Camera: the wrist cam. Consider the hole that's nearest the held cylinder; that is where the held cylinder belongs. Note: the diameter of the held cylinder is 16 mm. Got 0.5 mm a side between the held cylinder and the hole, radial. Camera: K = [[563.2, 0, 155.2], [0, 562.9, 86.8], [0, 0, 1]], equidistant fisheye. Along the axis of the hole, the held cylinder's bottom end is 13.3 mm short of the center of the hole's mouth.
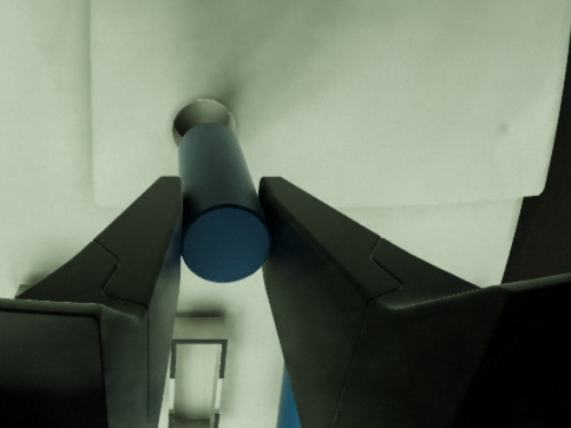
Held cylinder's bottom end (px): [209, 151]
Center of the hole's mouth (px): [203, 129]

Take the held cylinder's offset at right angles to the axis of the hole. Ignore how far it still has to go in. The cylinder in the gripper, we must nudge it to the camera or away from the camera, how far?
To the camera, 2 mm.
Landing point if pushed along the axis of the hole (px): [205, 135]
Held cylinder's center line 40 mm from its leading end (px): [222, 222]
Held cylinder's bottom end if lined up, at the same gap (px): [207, 145]

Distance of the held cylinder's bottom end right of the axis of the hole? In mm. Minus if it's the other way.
0
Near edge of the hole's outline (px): [197, 100]
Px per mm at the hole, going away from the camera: 3.4
